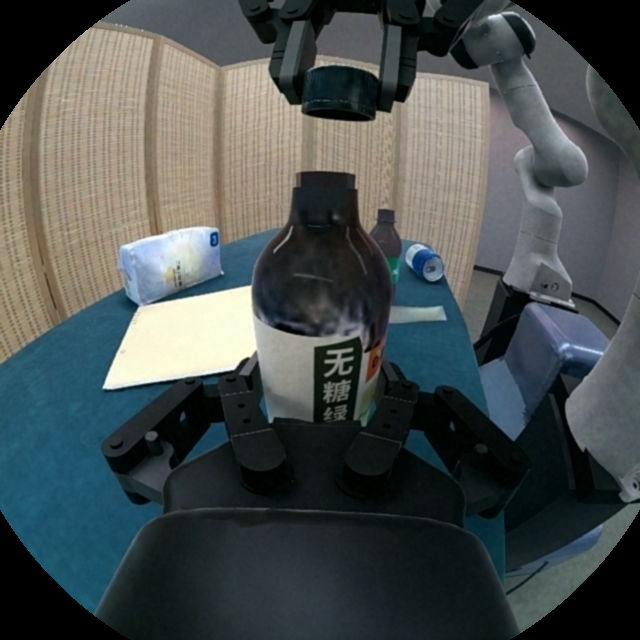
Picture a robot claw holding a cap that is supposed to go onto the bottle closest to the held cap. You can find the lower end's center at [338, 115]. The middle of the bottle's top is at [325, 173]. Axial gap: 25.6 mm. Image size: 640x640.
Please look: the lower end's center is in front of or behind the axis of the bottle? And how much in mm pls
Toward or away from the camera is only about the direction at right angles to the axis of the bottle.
Can't tell exactly from this view: probably between 5.0 mm in front and 20.0 mm behind. A closer look or another angle would help.
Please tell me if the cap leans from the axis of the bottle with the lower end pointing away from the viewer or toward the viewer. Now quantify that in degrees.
away, 7 deg
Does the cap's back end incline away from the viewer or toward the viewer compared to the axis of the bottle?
toward
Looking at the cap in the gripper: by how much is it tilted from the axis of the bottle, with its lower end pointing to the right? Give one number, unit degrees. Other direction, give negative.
-3
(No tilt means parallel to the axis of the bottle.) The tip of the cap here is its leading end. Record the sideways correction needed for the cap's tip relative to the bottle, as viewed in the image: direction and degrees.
Right, 3°
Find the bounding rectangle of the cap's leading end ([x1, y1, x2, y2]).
[300, 108, 375, 122]
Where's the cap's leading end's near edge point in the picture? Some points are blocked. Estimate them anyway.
[339, 108]
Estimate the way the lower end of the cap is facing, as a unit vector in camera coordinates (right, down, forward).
[-0.08, 0.81, 0.58]
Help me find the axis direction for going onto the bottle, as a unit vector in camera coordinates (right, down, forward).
[-0.03, 0.88, 0.48]
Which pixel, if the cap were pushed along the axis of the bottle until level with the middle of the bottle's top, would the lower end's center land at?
[336, 173]
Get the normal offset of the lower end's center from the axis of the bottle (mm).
4.3 mm
